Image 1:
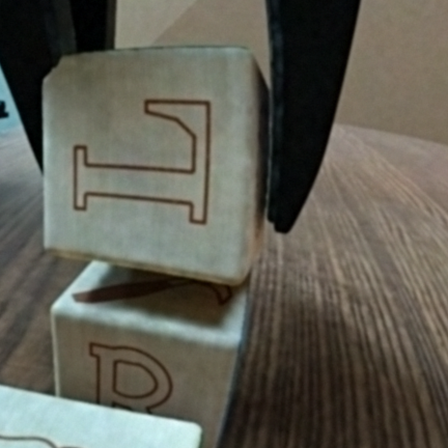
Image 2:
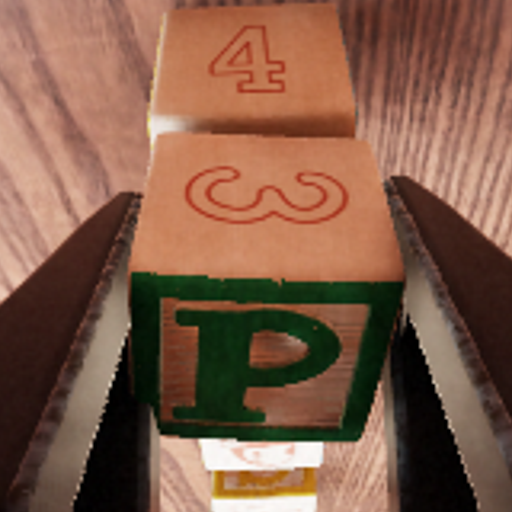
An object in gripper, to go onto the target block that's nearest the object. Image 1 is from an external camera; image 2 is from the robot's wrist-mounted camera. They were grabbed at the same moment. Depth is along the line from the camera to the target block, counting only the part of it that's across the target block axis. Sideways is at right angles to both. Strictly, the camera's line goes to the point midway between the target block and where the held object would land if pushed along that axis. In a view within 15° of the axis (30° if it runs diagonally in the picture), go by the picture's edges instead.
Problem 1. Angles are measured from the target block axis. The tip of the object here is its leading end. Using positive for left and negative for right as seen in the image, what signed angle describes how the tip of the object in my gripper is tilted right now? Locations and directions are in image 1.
2°
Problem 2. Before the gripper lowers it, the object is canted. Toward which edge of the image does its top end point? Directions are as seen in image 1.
Right
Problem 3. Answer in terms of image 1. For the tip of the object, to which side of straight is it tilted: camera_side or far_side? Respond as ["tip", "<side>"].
["tip", "camera_side"]
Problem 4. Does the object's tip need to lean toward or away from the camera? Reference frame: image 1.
It needs to lean away from the camera.
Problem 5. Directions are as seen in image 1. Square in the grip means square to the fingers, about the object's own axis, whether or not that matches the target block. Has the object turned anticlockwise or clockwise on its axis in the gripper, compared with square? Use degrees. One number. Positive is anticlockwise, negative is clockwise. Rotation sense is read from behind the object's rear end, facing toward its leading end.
-6
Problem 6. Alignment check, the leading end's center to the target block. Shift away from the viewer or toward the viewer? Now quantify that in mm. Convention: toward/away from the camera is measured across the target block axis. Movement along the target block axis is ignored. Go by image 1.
Away, 0.4 mm
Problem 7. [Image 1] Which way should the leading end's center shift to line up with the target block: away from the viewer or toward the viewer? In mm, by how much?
Away, 0.4 mm
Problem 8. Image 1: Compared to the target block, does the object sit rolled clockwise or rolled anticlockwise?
Clockwise
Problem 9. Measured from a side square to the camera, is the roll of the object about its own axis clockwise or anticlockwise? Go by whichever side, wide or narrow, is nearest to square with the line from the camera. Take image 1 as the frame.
Clockwise
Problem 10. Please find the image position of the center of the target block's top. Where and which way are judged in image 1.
(163, 278)
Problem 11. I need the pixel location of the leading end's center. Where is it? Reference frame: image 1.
(165, 251)
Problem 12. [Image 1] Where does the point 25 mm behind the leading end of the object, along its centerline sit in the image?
(169, 96)
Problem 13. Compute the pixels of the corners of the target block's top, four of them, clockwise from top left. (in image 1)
(109, 238), (253, 258), (243, 341), (46, 304)
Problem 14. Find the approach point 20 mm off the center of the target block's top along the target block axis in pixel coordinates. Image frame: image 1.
(165, 160)
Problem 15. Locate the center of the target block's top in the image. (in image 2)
(255, 192)
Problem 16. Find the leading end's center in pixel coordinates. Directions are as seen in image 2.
(256, 219)
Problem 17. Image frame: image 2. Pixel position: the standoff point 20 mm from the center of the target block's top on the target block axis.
(256, 299)
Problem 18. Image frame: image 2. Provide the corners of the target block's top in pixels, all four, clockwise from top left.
(145, 120), (360, 112), (347, 250), (166, 256)
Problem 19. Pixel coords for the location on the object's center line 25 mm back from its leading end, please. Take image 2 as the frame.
(257, 343)
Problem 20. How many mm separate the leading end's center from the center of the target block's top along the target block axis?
5.1 mm
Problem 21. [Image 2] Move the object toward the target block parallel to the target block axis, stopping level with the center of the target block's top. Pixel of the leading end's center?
(256, 194)
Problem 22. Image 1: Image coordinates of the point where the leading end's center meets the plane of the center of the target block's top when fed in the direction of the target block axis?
(164, 279)
